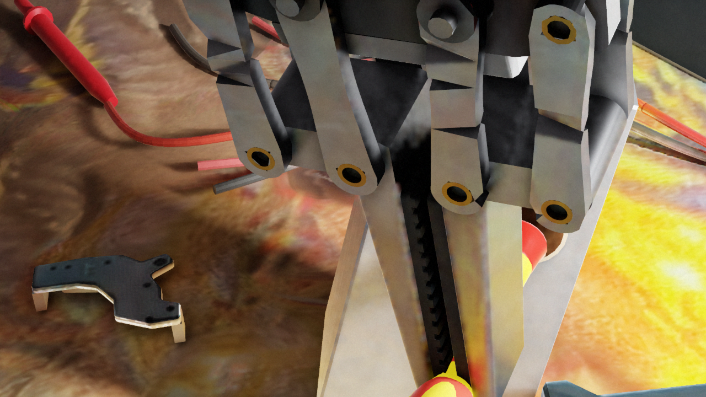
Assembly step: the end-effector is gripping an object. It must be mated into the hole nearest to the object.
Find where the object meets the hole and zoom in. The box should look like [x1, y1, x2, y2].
[420, 120, 590, 290]
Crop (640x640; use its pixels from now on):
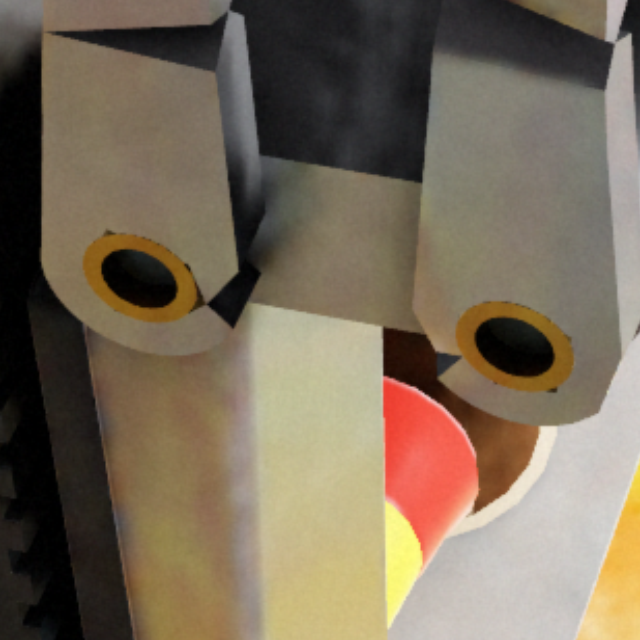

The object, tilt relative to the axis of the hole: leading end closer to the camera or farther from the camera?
closer

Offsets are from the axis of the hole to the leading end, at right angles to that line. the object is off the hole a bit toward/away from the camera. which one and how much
toward, 3 mm

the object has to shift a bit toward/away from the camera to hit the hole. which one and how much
away, 3 mm

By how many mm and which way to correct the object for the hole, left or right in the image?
2 mm right

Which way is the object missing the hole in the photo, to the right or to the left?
It's missing it to the left.

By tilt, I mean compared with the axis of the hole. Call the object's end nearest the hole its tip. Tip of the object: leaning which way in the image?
Right

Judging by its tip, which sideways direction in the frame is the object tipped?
Right

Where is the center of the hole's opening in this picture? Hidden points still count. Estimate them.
[410, 423]

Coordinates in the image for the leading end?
[384, 436]

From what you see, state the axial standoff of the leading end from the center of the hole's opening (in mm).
6

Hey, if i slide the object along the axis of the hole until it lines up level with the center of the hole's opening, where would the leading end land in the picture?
[380, 379]
